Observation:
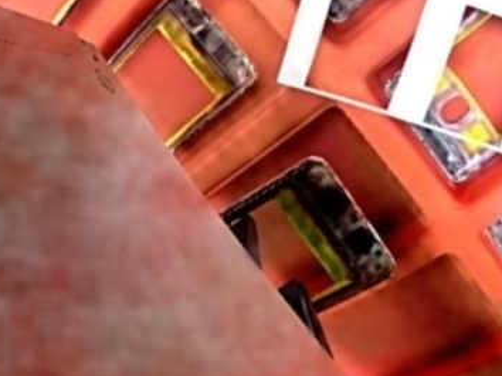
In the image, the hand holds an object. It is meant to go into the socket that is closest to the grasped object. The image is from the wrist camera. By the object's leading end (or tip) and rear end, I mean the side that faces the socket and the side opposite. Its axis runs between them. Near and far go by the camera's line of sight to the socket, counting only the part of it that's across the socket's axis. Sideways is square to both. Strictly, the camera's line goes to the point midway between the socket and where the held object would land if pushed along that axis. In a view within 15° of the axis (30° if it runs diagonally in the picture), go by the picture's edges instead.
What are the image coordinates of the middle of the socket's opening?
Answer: (261,248)
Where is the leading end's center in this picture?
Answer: (245,274)
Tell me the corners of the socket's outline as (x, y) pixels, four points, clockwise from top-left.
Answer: (124,256), (331,97), (435,226), (211,347)
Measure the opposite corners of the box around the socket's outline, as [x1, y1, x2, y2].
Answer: [124, 97, 435, 347]
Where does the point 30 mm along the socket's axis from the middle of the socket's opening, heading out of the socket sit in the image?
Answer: (239,290)
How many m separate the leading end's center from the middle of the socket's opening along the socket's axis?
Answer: 0.0313 m
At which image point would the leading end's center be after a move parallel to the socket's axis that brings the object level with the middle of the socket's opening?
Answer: (267,230)
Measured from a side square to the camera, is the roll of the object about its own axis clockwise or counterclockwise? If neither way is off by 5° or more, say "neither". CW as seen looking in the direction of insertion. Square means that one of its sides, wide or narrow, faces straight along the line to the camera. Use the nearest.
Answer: Clockwise
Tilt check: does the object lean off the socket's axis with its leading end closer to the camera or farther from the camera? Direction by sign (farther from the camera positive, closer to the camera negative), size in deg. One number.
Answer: +4.6
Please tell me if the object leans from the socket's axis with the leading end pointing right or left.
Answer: Left
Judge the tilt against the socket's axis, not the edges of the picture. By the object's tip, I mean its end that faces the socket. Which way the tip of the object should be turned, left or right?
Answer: It should be turned to the right.
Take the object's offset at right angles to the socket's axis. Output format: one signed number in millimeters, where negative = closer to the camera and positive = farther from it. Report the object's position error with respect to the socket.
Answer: -9.2
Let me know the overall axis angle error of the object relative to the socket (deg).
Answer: 4.9
